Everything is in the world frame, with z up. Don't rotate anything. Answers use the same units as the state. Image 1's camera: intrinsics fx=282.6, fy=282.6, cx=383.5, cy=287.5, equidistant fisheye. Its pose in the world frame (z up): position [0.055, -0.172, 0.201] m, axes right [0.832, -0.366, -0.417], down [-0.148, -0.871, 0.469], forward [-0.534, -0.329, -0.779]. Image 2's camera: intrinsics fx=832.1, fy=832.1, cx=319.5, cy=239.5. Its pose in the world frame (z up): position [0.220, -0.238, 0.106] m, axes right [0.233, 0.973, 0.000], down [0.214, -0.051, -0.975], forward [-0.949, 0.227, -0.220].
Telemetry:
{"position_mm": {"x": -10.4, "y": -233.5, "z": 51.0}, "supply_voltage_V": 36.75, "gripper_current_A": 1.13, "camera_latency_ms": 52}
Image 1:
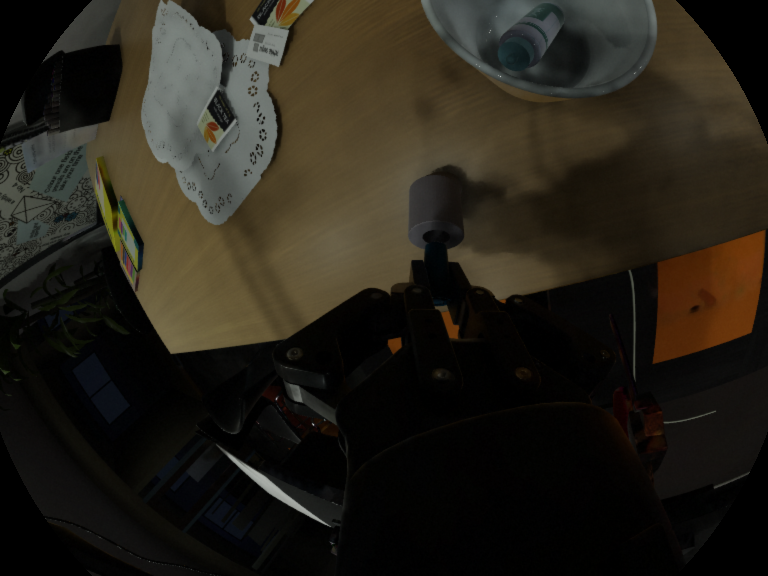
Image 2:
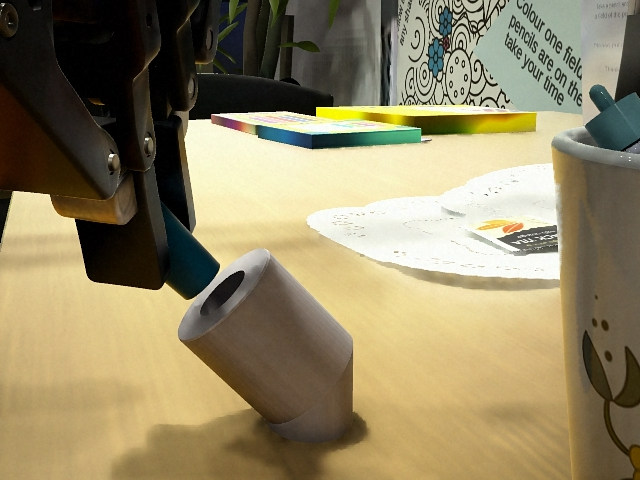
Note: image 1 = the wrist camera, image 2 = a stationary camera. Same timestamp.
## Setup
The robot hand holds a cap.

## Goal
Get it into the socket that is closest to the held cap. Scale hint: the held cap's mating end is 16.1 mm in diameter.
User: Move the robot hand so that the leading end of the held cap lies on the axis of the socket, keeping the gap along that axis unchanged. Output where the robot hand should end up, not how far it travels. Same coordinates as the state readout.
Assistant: {"x": -9.3, "y": -232.3, "z": 52.1}
